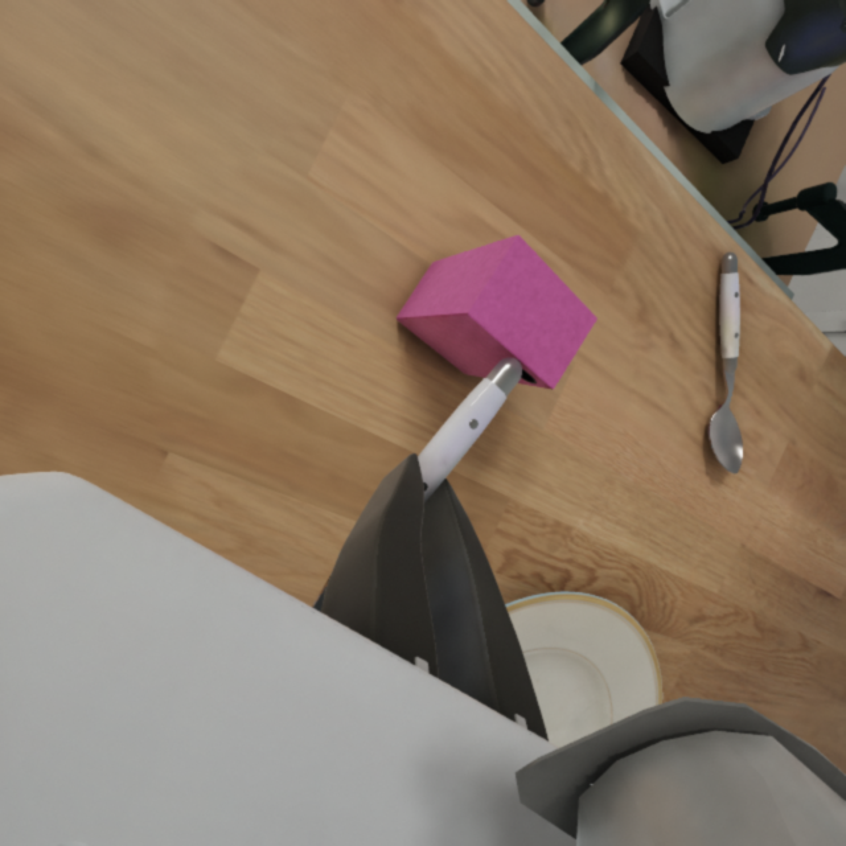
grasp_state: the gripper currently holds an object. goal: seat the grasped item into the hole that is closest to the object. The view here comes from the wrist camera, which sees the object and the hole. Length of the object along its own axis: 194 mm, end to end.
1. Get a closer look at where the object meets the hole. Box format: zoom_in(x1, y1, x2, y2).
zoom_in(400, 280, 610, 490)
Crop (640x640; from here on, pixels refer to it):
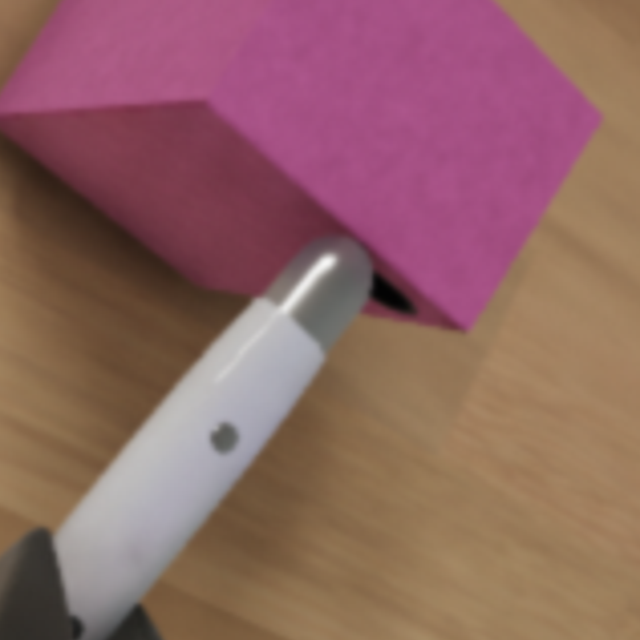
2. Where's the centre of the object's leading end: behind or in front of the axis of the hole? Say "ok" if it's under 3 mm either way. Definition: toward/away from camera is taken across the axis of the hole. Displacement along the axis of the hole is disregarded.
In front
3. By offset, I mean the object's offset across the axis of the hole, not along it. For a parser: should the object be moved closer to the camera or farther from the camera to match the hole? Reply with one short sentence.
It should be moved farther from the camera.
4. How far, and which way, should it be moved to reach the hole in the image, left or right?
4.2 mm right
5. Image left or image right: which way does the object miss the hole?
Image left
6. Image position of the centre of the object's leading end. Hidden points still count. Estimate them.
[358, 245]
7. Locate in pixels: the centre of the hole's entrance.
[369, 282]
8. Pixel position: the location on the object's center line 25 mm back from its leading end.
[246, 382]
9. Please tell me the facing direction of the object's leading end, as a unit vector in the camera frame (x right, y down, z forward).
[0.63, -0.77, 0.10]
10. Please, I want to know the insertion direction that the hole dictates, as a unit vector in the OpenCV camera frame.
[0.54, -0.84, 0.07]
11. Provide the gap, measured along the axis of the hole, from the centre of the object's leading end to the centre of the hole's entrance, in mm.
1.4
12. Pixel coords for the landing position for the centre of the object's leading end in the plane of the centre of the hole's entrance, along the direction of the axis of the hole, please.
[363, 236]
